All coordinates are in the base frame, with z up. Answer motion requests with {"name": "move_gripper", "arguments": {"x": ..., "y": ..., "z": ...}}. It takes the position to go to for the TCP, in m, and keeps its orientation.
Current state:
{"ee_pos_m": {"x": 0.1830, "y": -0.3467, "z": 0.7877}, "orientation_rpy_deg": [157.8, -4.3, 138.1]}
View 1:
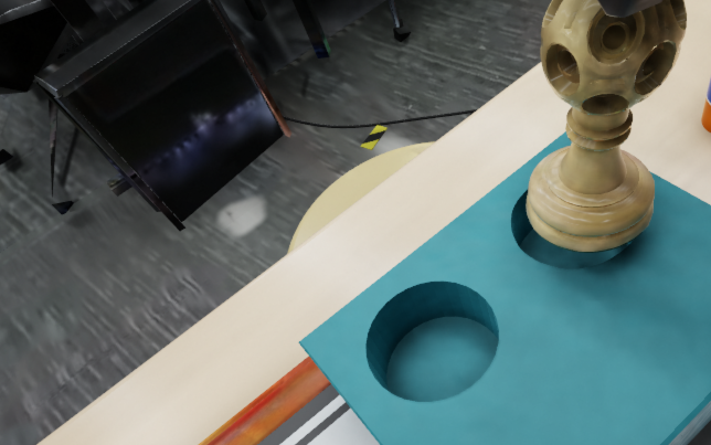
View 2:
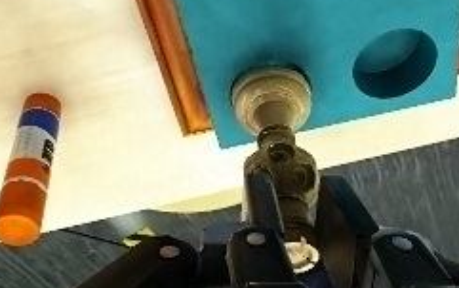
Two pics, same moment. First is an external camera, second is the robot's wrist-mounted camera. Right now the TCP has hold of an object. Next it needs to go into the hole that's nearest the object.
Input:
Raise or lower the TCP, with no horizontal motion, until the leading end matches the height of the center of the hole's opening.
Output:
{"name": "move_gripper", "arguments": {"x": 0.1830, "y": -0.3467, "z": 0.7808}}
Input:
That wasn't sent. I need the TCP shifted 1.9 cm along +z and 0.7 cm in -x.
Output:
{"name": "move_gripper", "arguments": {"x": 0.1760, "y": -0.3467, "z": 0.8067}}
